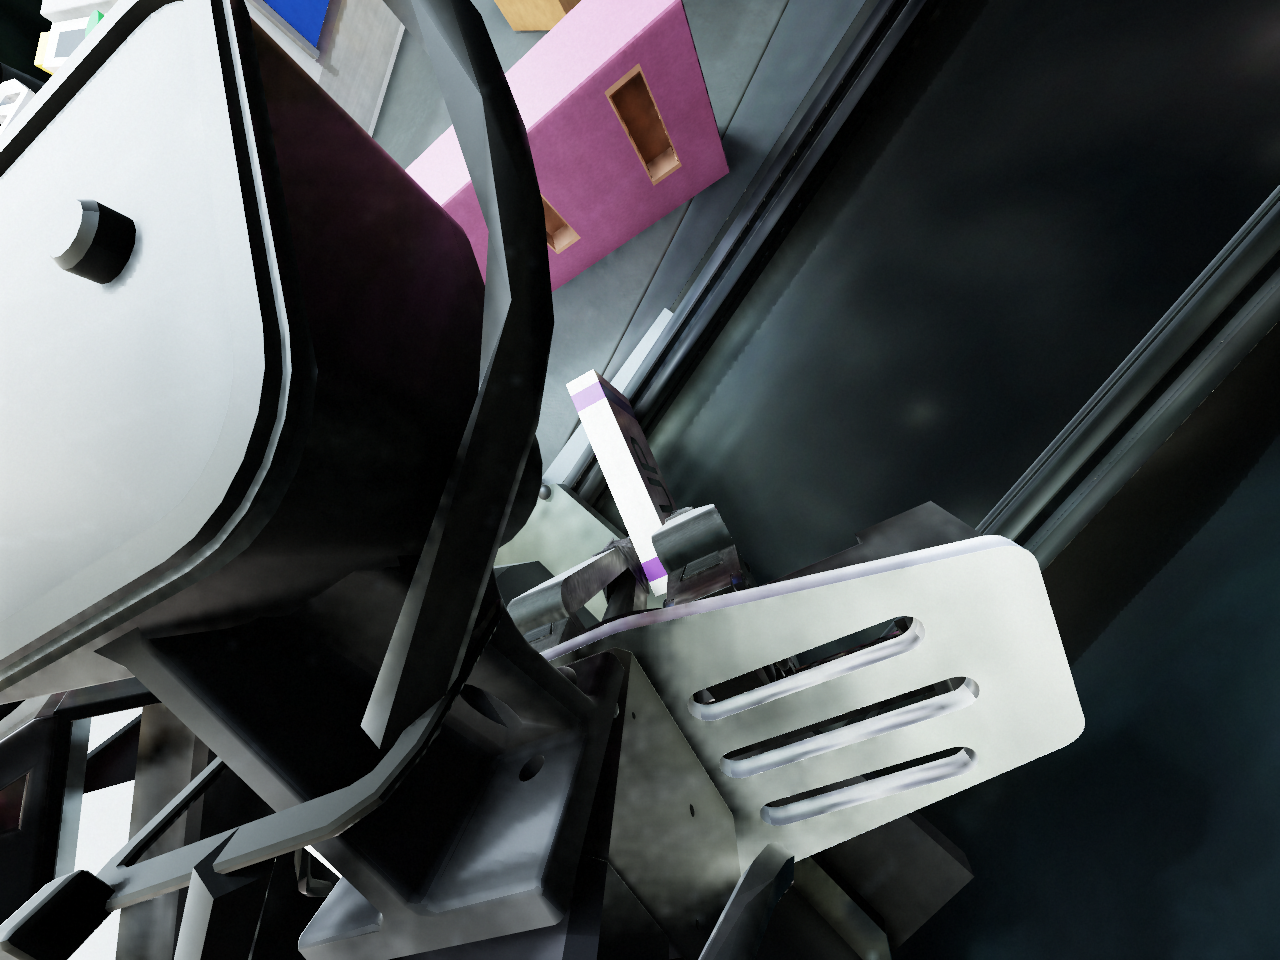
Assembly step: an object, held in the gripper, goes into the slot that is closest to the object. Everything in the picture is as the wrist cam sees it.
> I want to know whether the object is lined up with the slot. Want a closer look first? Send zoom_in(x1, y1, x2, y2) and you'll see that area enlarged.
zoom_in(290, 0, 890, 600)
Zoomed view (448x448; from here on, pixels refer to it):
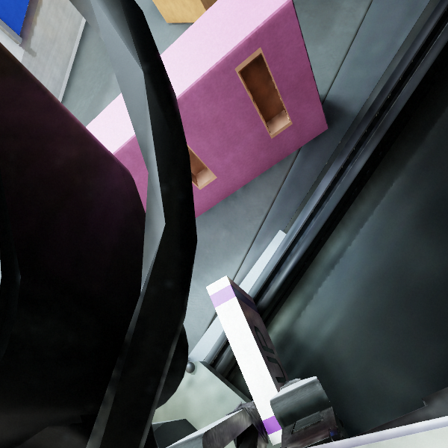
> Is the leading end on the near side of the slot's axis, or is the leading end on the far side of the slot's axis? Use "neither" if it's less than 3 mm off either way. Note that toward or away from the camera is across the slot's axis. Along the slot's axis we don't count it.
Far side
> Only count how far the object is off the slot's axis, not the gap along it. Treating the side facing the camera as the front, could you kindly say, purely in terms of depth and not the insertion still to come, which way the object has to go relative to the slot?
Toward the front
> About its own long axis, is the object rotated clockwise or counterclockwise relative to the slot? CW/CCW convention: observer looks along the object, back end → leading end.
Clockwise
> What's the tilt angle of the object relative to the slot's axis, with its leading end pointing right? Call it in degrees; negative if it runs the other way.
-4.5
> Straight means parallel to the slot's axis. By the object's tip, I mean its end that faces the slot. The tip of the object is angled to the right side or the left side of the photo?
It is angled to the left side.
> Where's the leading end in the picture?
x=231, y=292
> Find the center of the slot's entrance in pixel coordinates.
x=186, y=161
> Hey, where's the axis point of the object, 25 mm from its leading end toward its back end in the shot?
x=246, y=327
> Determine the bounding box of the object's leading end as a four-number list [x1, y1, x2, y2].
[205, 275, 252, 306]
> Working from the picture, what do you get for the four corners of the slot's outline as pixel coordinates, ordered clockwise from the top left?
x=152, y=143, x=171, y=128, x=214, y=176, x=198, y=187
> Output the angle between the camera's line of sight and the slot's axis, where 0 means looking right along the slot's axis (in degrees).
44.4
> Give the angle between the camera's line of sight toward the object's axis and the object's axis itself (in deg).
66.4
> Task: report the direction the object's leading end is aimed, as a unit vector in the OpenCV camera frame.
[-0.39, -0.90, 0.18]
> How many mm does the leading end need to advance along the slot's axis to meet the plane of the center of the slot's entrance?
98.2 mm
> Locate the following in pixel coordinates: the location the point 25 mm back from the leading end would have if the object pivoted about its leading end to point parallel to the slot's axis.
x=243, y=327
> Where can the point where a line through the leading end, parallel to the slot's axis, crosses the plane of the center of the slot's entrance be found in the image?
x=189, y=169
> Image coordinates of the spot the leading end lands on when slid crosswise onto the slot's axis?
x=229, y=287
